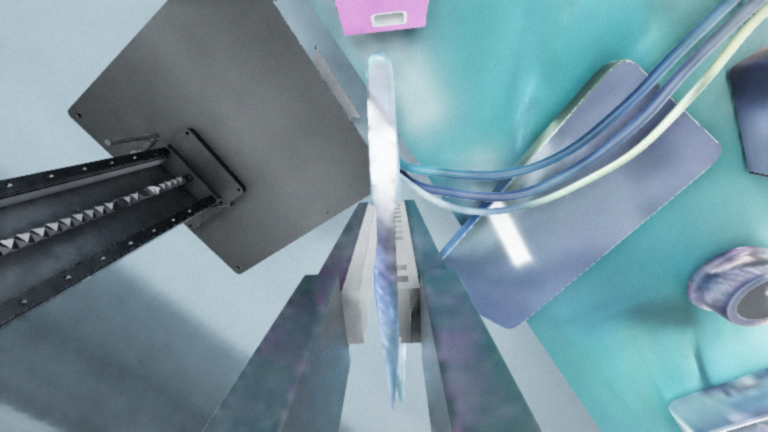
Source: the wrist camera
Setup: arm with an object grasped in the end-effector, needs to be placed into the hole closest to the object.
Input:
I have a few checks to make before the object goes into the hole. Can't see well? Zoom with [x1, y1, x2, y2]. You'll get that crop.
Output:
[280, 0, 490, 210]
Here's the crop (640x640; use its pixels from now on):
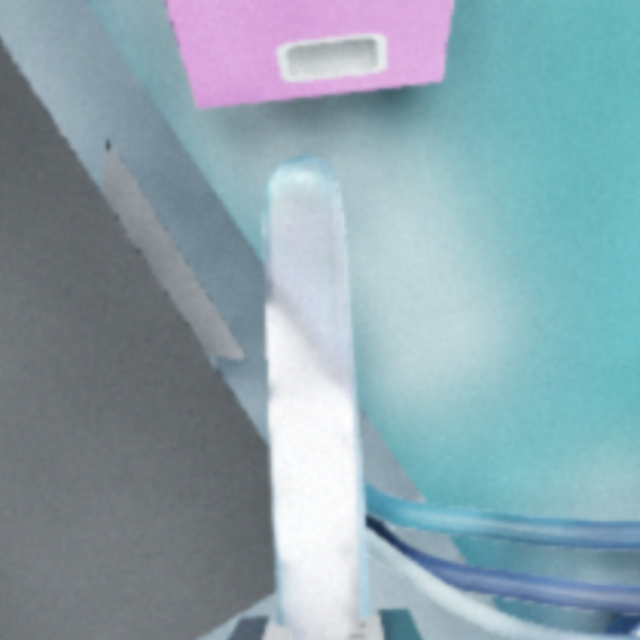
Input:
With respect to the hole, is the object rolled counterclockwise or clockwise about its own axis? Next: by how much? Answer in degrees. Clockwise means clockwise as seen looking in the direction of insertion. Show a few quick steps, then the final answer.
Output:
Across its leading end, its midline runs from [269, 170] to [330, 158]
Matched to the hole, that would run from [268, 167] to [330, 161]
So it's rolled about 9° counterclockwise
Final answer: 9° counterclockwise
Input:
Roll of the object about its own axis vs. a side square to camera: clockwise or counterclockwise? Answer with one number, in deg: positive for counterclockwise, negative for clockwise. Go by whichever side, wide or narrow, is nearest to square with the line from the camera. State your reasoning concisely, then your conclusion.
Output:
Across its leading end, its midline runs from [269, 170] to [330, 158]
Square to the camera, that would run from [268, 166] to [330, 162]
So it's rolled about 11° counterclockwise
Final answer: 11
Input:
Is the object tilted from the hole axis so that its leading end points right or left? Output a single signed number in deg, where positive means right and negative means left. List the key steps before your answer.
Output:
Leading end at [299, 164]
50 mm back along its center line: [323, 574]
If it were straight, that would be at [328, 574]
The difference has a component of 4.3 px left
At about 8.2 px/mm, that's 4.3 / 8.2 = 0.5 mm
Its rear end leans asin(0.5 / 50) = 1° that way, so its leading end points right
Final answer: 1
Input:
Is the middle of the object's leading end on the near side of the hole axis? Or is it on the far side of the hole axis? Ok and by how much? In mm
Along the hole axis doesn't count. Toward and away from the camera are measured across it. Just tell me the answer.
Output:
3.1 mm to the near side
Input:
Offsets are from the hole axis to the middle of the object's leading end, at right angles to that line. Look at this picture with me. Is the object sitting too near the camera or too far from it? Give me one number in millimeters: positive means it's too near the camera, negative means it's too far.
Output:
+3.1 mm
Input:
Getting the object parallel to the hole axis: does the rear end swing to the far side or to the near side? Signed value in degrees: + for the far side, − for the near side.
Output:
1
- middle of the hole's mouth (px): [332, 58]
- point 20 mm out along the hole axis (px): [343, 218]
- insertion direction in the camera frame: [-0.07, -1.00, -0.01]
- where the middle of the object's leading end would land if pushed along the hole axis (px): [291, 43]
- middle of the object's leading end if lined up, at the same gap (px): [340, 176]
